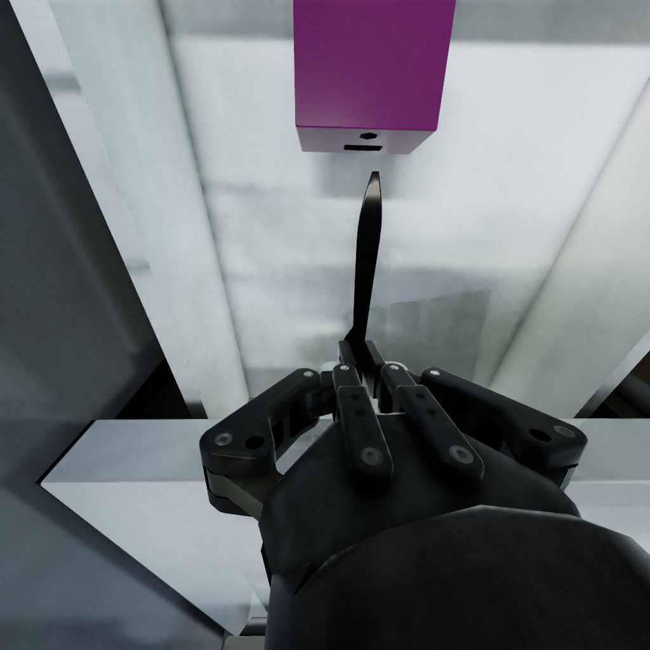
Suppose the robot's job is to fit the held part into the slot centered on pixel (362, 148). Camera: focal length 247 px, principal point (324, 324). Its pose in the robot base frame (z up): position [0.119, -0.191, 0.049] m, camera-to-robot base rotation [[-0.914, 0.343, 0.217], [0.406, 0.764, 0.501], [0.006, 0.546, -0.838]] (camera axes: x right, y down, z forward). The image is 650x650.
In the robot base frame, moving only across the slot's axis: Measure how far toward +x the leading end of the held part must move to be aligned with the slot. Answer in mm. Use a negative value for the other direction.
7

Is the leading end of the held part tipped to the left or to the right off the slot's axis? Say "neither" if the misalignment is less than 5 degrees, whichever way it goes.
neither

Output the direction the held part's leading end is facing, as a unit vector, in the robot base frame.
[-0.43, -0.87, -0.23]

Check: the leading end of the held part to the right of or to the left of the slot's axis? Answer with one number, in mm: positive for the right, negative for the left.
8

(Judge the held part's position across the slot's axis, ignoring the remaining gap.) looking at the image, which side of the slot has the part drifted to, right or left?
right

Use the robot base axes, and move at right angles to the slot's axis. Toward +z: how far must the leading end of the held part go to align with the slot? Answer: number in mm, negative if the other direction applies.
1

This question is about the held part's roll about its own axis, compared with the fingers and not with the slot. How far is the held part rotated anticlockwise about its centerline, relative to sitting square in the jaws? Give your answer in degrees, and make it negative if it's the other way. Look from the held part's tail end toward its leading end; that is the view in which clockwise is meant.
10

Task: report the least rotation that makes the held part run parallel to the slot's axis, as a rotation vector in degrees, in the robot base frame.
[-1, 0, 1]

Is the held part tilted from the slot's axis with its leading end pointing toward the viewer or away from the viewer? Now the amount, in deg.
Away, 1 degree
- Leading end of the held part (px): (375, 171)
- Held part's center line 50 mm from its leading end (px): (366, 267)
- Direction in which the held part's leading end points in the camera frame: [0.04, -0.94, -0.33]
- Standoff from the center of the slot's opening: 10 mm
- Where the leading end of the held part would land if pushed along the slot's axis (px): (377, 149)
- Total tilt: 2 degrees
